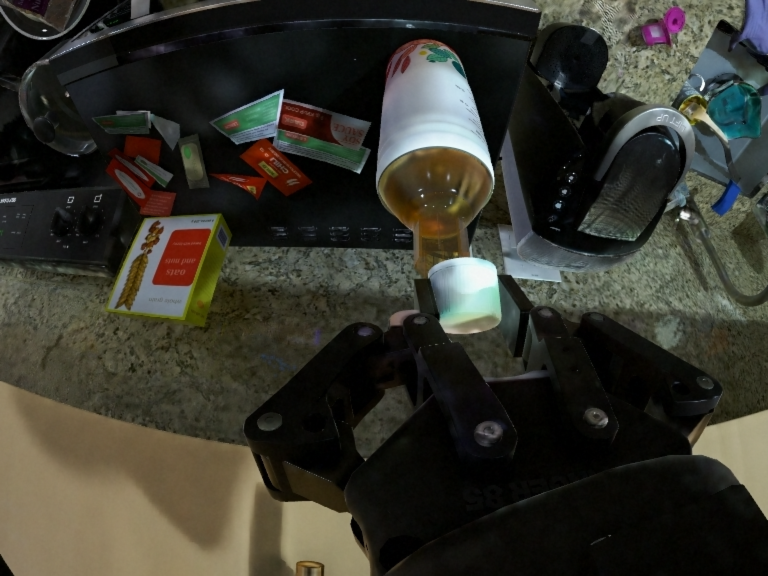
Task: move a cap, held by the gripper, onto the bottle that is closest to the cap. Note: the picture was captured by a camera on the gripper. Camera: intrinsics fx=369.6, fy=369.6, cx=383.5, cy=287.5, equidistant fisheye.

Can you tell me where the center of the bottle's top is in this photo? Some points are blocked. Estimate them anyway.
[442, 266]
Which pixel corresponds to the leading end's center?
[462, 273]
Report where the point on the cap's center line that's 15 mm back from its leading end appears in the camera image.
[464, 303]
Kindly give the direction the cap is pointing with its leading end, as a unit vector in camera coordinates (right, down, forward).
[0.03, -0.91, 0.41]
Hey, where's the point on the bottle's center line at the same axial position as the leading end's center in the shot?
[442, 274]
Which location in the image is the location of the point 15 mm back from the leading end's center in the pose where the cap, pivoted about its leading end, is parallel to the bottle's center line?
[464, 302]
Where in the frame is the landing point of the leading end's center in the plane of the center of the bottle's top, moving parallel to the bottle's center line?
[461, 264]
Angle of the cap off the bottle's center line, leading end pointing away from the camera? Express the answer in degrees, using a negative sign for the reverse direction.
-6
